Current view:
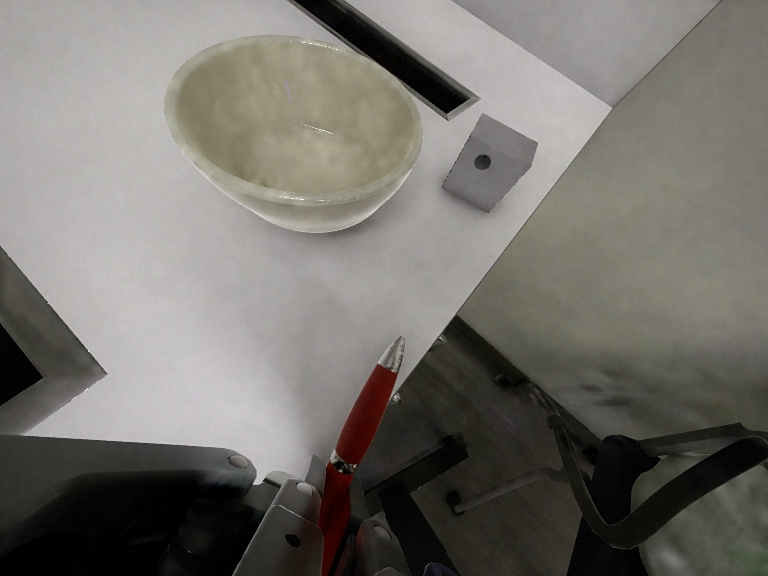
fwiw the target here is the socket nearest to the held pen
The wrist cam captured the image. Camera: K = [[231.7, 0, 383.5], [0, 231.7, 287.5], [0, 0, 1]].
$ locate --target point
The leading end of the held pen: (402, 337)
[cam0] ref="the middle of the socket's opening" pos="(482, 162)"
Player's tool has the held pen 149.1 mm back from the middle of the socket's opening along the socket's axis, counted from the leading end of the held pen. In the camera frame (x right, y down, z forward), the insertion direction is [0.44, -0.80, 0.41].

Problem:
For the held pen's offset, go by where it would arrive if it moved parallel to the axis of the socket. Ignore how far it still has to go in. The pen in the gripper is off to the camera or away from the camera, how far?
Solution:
To the camera, 9.1 mm.
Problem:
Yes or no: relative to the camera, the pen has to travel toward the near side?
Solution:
No
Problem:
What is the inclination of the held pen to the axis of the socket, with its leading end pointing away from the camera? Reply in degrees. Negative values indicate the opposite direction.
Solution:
-12.4
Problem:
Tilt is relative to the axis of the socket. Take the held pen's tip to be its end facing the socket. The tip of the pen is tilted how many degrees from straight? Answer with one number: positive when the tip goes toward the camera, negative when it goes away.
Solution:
+12.4°
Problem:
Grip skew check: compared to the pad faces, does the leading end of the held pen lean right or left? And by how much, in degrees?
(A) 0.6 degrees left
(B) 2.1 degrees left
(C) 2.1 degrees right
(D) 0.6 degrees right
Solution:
B
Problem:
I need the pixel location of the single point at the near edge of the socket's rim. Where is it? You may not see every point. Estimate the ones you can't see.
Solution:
(485, 154)
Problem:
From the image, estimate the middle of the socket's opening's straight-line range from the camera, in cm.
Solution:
20.9 cm
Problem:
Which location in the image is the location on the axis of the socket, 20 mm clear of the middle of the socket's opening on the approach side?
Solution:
(474, 178)
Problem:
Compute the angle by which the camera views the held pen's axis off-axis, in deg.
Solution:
87.1 degrees
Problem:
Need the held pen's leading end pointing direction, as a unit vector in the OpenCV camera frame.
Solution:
[0.44, -0.87, 0.20]
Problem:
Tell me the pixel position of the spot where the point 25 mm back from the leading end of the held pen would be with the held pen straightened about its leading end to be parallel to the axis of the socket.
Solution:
(376, 392)
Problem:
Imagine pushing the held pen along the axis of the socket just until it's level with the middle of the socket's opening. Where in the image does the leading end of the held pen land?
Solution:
(488, 150)
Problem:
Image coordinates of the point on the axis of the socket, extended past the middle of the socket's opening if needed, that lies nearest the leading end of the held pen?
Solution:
(399, 341)
